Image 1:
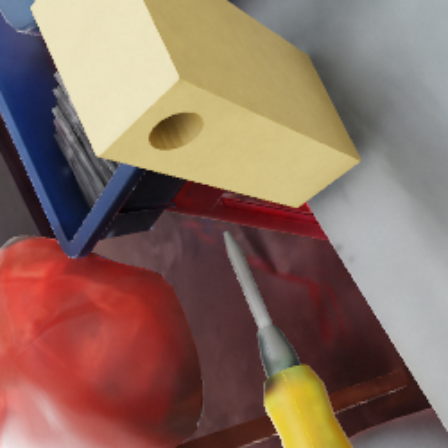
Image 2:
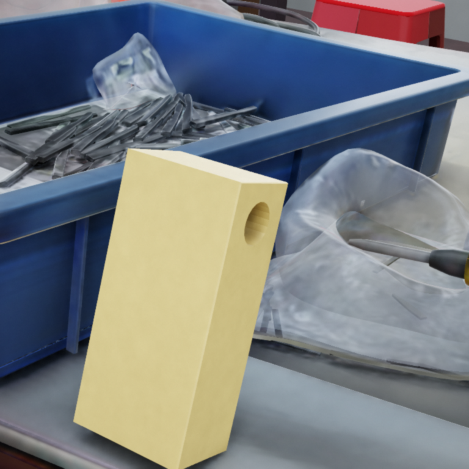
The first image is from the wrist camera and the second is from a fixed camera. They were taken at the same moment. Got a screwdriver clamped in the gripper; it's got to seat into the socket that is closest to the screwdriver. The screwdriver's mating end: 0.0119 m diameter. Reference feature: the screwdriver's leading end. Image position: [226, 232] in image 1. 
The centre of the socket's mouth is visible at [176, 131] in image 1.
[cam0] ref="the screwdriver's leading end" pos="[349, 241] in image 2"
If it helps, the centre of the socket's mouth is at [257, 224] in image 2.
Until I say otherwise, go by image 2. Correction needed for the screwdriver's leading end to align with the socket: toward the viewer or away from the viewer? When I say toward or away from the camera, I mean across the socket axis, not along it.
toward
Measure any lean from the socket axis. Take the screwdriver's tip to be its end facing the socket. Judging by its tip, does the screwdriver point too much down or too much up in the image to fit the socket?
down
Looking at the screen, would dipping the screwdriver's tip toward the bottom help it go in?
No
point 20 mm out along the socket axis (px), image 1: [208, 200]
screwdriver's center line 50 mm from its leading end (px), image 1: [306, 424]
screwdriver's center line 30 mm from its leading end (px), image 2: [444, 260]
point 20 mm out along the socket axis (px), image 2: [311, 241]
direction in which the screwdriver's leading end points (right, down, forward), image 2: [-0.85, -0.18, 0.50]
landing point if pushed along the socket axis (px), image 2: [263, 214]
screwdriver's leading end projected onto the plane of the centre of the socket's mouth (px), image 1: [175, 122]
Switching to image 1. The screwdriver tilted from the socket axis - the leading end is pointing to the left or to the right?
right
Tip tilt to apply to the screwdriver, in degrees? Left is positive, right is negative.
+2°
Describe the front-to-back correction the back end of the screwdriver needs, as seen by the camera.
Leaning away from the camera
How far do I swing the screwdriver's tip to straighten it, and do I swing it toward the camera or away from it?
5°, toward the camera
